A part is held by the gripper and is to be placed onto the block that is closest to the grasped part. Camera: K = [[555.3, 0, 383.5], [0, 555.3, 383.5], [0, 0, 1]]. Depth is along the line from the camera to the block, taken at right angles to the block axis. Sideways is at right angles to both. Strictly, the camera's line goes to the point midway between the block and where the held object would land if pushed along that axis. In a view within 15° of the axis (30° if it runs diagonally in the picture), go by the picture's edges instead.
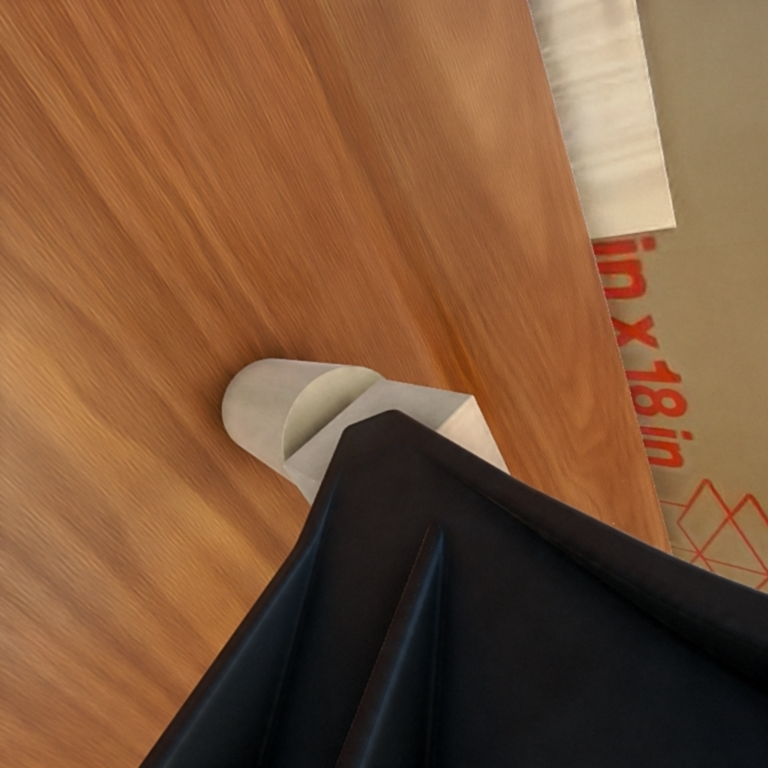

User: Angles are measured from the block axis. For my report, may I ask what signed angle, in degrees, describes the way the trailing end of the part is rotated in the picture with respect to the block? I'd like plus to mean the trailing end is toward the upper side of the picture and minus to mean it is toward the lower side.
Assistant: +5°

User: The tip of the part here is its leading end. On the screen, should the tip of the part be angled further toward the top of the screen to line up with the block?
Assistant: Yes

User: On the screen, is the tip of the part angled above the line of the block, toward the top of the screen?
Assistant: No

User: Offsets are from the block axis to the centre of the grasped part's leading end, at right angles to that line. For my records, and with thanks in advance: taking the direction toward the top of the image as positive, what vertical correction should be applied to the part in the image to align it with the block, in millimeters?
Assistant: +4.9 mm

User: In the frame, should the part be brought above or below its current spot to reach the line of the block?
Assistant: Above

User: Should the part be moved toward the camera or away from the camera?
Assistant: toward the camera

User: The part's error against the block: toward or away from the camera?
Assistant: Away

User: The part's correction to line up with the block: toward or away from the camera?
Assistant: Toward
